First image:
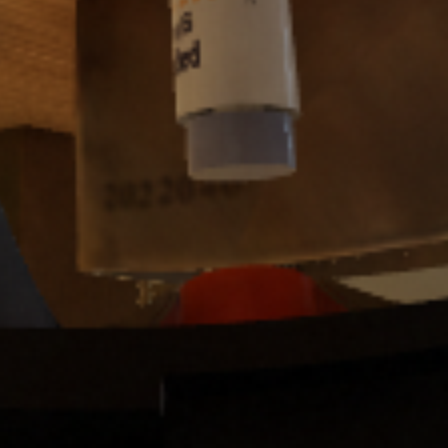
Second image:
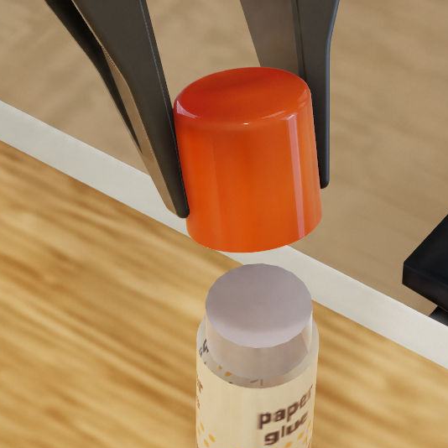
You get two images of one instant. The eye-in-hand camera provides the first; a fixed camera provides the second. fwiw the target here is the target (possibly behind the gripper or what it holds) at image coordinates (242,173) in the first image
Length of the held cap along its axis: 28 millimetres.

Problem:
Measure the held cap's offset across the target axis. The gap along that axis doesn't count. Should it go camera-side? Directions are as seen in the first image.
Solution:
No.

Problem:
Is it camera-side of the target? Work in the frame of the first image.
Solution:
Yes.

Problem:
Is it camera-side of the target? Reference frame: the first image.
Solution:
Yes.

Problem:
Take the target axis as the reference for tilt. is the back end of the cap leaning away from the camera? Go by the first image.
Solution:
no

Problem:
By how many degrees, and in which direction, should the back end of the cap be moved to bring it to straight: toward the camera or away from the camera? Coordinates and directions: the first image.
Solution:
23°, away from the camera

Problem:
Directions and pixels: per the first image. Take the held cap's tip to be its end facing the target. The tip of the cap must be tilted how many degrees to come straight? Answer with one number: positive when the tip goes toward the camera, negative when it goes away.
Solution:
+23°
